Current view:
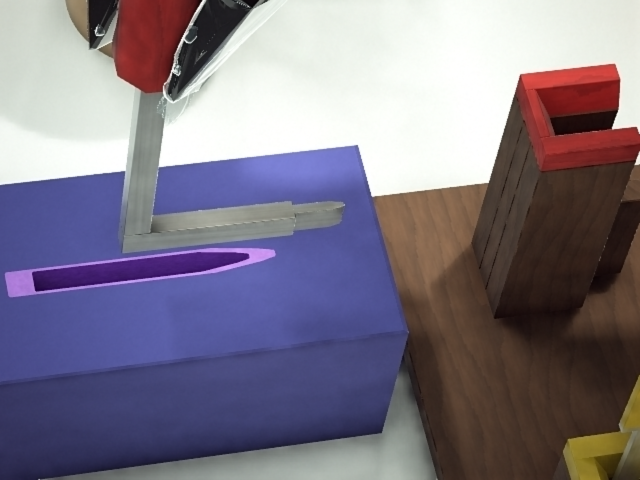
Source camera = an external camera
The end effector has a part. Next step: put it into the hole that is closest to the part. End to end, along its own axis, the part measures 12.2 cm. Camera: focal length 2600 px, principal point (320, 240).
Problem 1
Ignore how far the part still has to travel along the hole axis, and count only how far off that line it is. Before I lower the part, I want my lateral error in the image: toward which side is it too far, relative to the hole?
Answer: The right.
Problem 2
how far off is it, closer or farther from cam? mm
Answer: closer, 5.6 mm
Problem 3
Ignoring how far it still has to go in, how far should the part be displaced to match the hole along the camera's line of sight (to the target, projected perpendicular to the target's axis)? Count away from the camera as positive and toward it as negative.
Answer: +5.6 mm
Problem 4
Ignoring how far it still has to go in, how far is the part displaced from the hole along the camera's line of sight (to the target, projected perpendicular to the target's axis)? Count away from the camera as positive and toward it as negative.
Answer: -5.6 mm
